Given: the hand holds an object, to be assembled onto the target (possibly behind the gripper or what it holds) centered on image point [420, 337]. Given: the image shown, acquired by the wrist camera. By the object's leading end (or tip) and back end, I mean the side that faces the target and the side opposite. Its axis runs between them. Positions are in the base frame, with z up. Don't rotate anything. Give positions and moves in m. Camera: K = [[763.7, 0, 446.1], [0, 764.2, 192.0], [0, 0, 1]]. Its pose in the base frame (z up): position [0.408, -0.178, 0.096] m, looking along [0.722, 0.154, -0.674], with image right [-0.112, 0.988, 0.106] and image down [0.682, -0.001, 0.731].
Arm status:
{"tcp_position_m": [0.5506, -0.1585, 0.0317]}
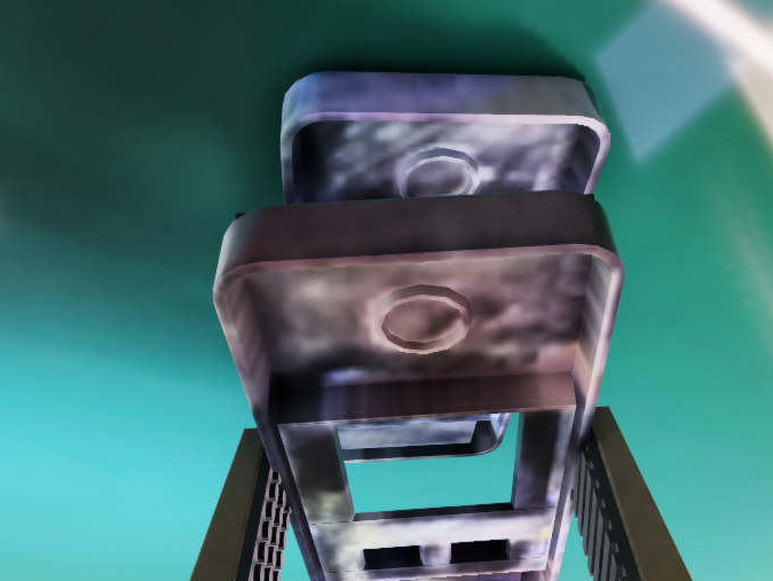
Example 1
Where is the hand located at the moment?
[0.5506, -0.1585, 0.0317]
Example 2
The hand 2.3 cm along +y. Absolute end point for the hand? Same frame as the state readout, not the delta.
[0.5506, -0.1355, 0.0317]
